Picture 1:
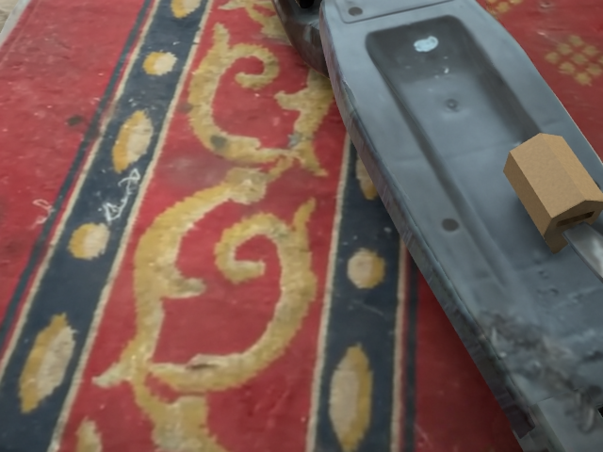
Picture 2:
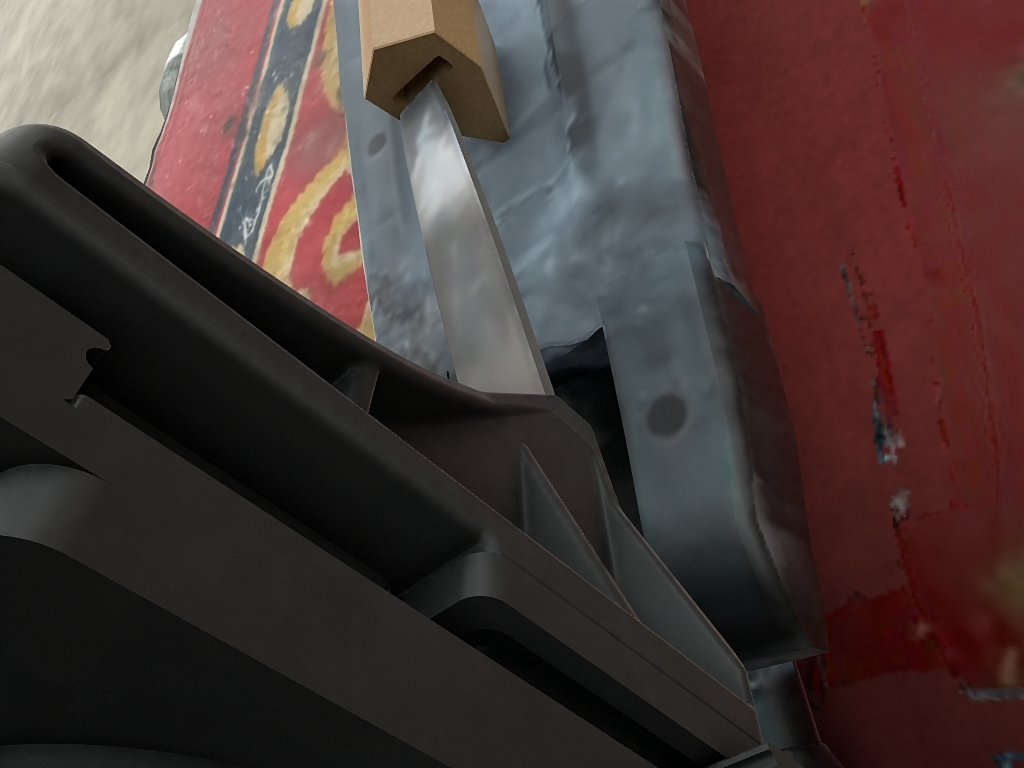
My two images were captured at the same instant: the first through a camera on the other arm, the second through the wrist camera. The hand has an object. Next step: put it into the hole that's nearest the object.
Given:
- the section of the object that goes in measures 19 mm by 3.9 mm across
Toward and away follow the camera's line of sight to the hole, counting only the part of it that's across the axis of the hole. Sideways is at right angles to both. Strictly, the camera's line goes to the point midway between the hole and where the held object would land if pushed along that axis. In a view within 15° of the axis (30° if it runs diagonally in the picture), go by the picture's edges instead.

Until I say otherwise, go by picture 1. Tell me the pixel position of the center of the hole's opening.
[574, 219]
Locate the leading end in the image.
[573, 227]
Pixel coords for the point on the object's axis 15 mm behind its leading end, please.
[593, 247]
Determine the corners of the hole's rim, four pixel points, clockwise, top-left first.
[557, 221], [595, 210], [591, 217], [554, 228]
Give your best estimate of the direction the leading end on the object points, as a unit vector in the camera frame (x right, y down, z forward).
[-0.44, -0.71, 0.54]
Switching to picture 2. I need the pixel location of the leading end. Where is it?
[418, 98]
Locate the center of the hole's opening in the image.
[422, 82]
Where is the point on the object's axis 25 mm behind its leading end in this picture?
[433, 149]
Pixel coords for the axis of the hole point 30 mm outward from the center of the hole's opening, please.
[430, 158]
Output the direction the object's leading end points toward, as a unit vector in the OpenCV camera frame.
[-0.23, -0.78, 0.58]
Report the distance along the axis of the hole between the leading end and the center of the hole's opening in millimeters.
3.8 mm
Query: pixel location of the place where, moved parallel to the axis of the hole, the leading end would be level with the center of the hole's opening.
[417, 89]
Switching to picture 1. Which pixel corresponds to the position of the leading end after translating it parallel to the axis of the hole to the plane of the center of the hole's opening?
[569, 221]
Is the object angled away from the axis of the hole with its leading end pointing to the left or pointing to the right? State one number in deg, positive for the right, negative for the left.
-10
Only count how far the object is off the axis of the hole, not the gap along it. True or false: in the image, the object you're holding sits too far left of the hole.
True
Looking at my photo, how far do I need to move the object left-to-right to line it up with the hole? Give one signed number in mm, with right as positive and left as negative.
+2.8 mm
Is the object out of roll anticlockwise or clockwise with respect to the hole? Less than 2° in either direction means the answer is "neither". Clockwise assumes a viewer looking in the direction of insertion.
neither
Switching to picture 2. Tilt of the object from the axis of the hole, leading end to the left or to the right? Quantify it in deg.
6° left
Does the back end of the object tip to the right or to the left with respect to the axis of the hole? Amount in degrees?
6° right
